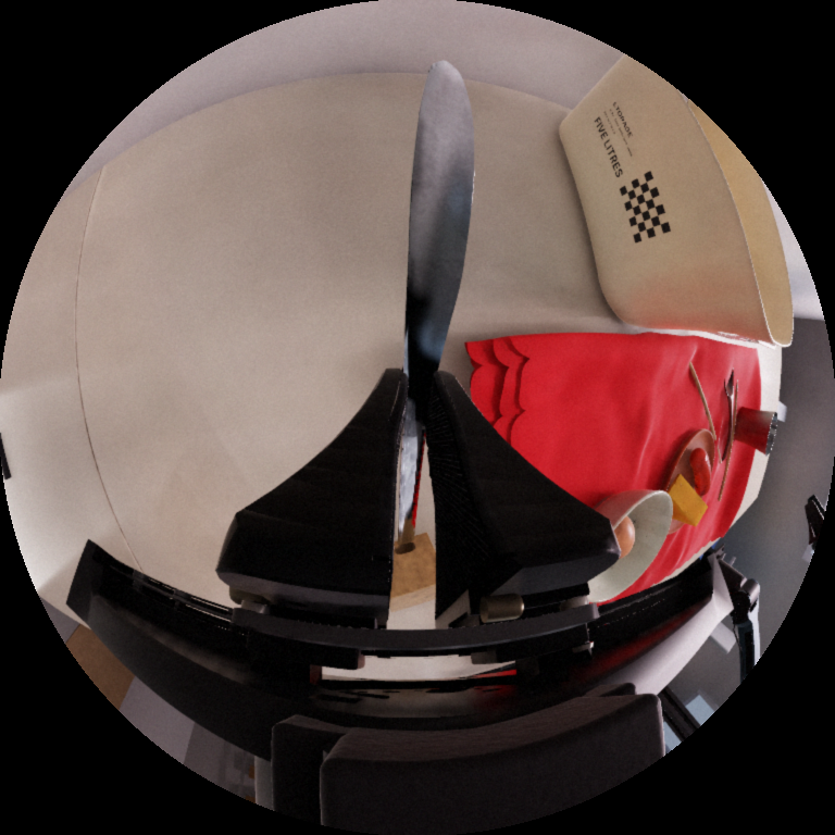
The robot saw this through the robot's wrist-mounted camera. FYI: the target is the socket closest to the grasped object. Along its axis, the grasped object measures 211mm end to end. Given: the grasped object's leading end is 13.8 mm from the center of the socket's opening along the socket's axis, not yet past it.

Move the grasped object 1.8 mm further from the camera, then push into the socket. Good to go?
Yes. It's already straight, so go ahead.

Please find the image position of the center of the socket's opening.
(404, 548)

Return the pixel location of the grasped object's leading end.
(405, 541)

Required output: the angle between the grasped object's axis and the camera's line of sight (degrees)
25

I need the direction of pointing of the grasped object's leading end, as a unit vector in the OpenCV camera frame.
[-0.07, 0.76, 0.64]

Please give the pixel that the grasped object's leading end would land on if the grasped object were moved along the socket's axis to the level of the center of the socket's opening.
(404, 550)

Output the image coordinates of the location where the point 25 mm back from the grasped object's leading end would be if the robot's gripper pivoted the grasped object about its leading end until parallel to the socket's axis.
(406, 522)
